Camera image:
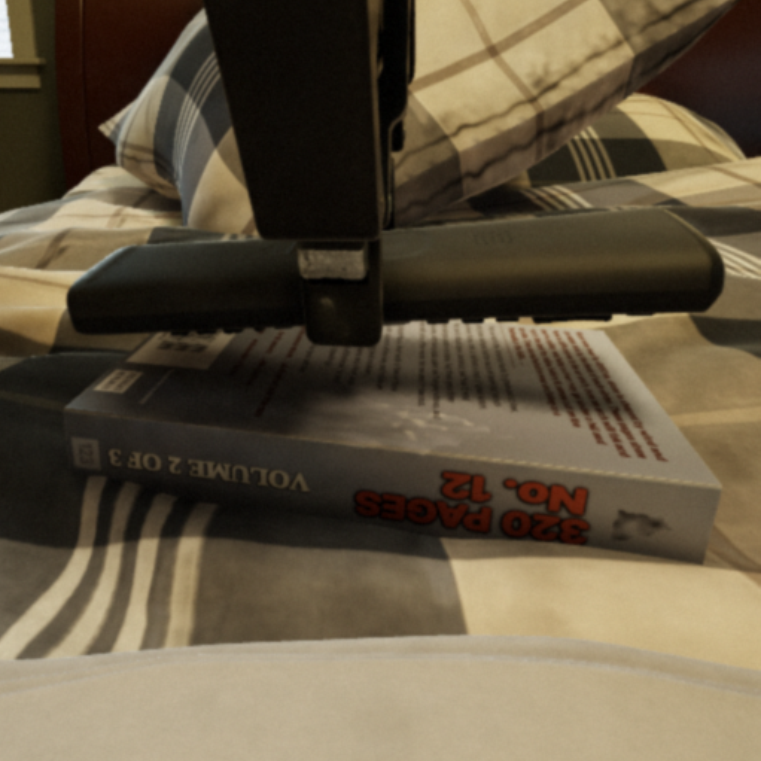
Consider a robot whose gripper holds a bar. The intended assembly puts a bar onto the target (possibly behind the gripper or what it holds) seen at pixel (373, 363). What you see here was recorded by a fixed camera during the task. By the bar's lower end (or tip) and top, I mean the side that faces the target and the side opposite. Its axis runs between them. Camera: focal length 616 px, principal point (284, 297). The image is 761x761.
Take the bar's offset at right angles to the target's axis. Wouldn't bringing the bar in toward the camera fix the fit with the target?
No

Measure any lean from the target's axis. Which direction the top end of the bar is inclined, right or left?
It is inclined to the left.

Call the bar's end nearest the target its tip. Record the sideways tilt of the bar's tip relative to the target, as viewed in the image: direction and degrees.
Right, 8°

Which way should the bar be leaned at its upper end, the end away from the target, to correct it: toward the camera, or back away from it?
Back away from it

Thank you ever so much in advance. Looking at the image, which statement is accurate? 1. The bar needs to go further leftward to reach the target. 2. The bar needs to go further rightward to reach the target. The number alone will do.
1

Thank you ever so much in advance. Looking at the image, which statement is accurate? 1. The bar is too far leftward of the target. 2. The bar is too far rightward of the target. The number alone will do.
2
